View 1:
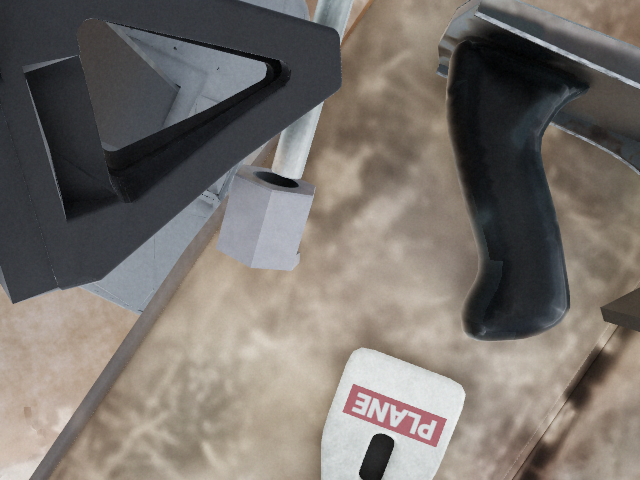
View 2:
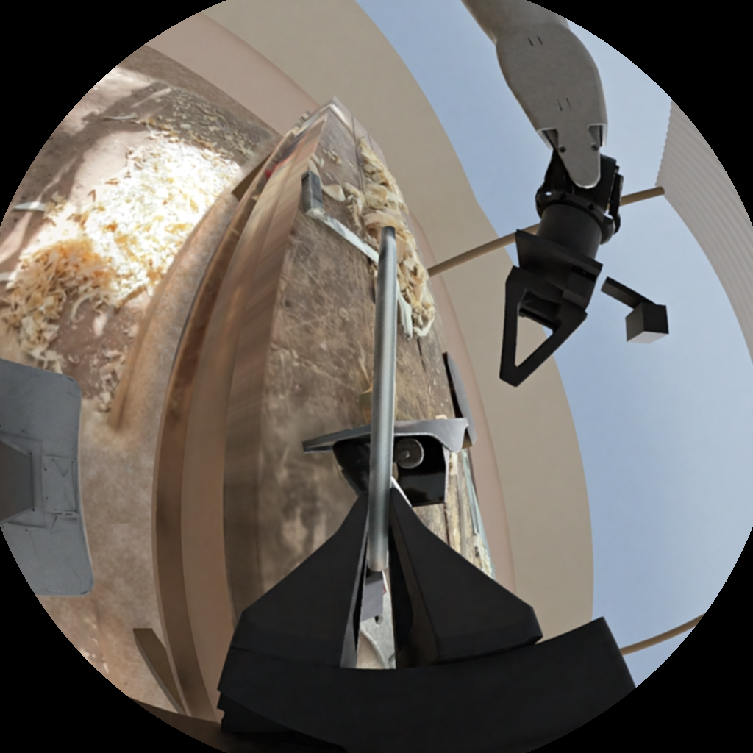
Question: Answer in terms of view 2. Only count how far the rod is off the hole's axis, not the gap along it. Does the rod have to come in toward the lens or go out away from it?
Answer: out
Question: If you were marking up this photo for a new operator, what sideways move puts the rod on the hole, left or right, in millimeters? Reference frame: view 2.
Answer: Left, 9 mm
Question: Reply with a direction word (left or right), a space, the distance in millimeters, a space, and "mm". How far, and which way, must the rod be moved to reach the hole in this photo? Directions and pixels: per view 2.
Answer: left 9 mm
